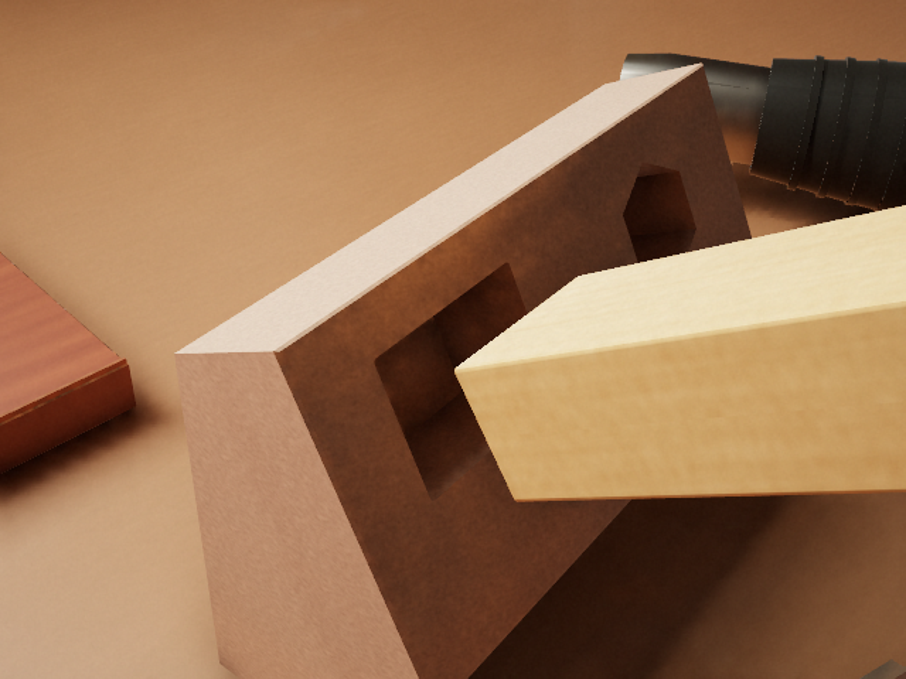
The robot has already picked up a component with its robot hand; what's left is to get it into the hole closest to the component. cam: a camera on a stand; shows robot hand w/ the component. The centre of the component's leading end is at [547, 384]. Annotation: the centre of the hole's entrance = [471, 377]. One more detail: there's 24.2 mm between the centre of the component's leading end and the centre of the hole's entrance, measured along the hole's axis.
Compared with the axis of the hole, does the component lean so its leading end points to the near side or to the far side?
Far side
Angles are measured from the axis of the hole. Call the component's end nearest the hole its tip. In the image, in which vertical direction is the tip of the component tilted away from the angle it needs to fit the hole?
Down
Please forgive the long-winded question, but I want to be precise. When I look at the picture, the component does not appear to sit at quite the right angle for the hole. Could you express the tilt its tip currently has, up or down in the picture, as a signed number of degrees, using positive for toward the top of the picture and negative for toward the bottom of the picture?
-5.6°
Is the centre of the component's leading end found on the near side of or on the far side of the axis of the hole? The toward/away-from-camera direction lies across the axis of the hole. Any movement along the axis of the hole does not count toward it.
Near side
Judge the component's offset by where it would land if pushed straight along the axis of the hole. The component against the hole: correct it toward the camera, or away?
away
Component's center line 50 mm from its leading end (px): [785, 354]
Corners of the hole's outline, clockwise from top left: [372, 360], [508, 260], [555, 391], [432, 503]
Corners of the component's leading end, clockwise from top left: [451, 369], [577, 275], [630, 397], [514, 503]
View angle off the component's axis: 46.5°
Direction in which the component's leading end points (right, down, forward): [-0.66, 0.12, 0.74]
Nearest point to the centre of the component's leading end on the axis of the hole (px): [565, 377]
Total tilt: 6.9°
